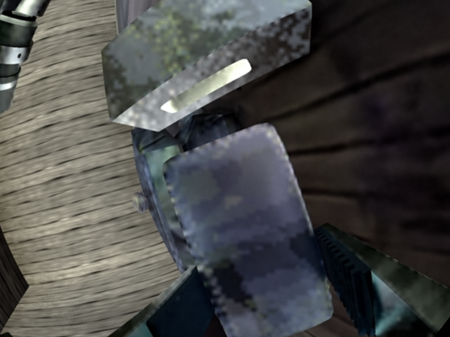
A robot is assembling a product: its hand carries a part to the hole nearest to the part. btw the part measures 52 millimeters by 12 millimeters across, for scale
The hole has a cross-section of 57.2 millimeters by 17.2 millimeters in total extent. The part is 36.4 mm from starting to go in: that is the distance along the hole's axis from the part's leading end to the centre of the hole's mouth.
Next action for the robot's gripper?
Twist the part 15 degrees counterclockwise, as seen from its tail end. Shift the part 5 mm right and 18 mm away from the camera. Then slide it straight in.
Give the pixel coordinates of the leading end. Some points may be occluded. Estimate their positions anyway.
(216, 142)
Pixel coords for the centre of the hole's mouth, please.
(205, 87)
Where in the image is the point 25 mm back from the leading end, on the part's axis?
(236, 197)
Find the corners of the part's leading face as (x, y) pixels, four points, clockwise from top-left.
(160, 160), (270, 118), (266, 126), (170, 163)
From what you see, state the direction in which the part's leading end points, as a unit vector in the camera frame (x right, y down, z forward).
[-0.33, -0.92, 0.22]
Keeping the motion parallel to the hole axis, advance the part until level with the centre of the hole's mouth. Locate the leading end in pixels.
(189, 76)
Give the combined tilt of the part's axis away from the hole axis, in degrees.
1
